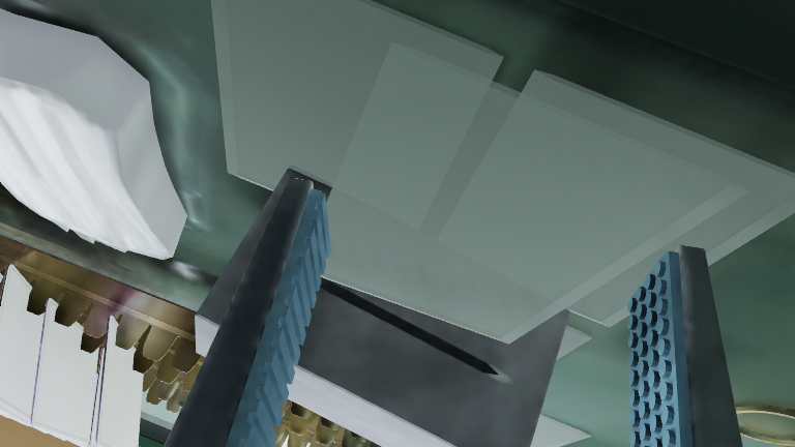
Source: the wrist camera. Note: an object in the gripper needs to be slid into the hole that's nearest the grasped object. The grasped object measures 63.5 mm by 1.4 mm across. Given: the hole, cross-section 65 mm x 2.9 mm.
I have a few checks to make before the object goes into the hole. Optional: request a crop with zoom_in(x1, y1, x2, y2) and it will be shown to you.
zoom_in(140, 7, 580, 447)
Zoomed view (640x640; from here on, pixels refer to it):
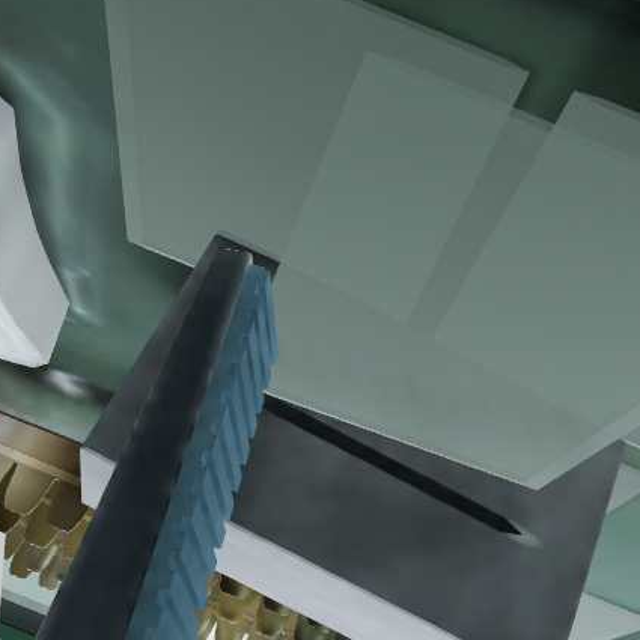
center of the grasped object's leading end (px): (388, 436)
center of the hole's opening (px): (374, 458)
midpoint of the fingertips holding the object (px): (503, 319)
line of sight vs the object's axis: 26 degrees
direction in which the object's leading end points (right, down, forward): [-0.29, 0.44, 0.85]
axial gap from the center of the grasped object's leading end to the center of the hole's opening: 2 mm
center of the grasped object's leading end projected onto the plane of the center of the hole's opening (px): (385, 439)
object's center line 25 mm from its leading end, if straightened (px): (430, 394)
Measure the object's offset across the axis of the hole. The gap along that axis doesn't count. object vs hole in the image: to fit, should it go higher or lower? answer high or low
low
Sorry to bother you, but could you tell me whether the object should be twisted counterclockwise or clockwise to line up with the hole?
Clockwise
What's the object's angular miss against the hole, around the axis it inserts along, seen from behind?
9 degrees counterclockwise
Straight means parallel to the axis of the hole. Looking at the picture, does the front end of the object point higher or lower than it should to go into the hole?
lower
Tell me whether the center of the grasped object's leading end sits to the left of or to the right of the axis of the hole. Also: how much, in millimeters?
2 mm right
